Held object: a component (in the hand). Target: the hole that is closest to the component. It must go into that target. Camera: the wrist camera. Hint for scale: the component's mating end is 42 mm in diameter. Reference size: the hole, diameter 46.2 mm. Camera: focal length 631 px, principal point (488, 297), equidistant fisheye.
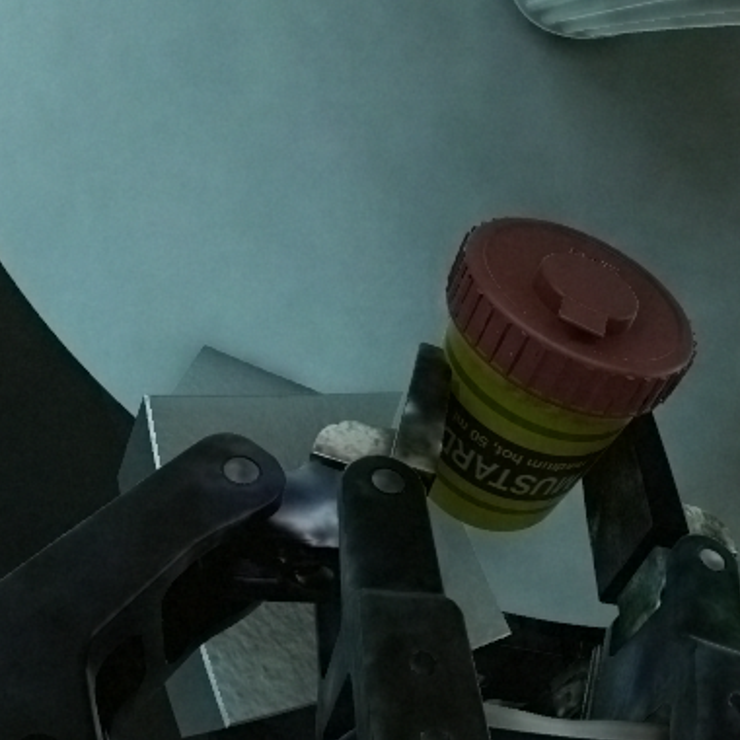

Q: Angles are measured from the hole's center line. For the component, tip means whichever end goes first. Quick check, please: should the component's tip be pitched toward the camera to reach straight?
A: Yes
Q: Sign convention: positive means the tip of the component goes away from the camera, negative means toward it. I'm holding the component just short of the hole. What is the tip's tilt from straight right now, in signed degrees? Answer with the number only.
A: 4
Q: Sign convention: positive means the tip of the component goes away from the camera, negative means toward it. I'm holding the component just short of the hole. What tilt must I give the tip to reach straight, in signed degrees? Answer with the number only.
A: -4
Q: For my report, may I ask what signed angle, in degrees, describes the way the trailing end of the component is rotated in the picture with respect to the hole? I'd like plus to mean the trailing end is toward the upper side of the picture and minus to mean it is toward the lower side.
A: +15°
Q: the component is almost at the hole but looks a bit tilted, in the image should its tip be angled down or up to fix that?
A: its tip should be angled up.
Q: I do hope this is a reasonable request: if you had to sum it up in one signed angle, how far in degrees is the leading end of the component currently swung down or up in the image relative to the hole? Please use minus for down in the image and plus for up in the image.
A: -15°
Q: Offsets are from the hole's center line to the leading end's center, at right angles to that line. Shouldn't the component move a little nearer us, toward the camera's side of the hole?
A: Yes
